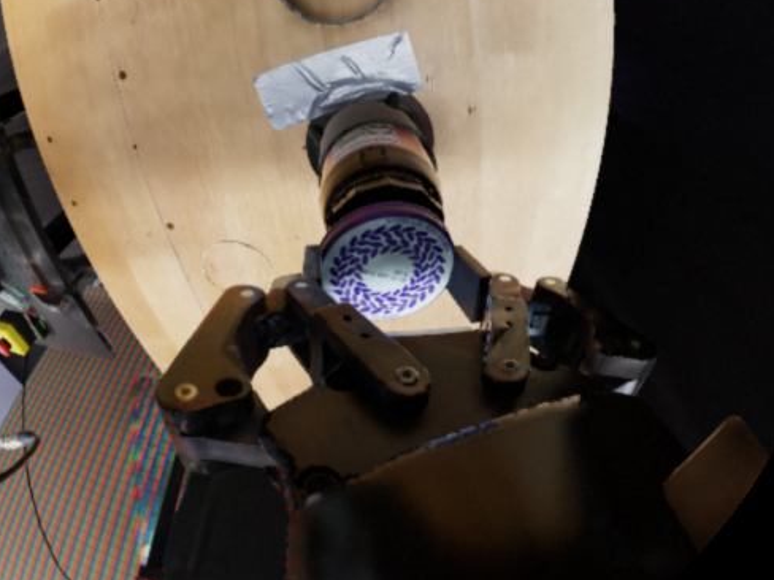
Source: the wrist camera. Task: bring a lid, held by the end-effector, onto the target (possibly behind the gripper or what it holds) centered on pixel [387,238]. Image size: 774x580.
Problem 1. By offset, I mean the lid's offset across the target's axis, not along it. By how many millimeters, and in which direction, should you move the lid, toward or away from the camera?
5.9 mm toward the camera
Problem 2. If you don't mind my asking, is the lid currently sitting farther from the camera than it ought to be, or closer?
farther
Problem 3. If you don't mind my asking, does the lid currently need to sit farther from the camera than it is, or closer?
closer
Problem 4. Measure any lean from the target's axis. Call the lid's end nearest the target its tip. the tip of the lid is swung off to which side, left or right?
left
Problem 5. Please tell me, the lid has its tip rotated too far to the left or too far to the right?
Too far to the left.
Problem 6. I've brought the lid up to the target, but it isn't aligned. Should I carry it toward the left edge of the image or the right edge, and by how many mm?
The right edge, 2.5 mm
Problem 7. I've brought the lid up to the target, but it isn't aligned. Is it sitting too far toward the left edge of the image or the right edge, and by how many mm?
The left edge, 2.5 mm
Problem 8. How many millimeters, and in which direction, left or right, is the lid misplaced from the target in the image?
2.5 mm, left
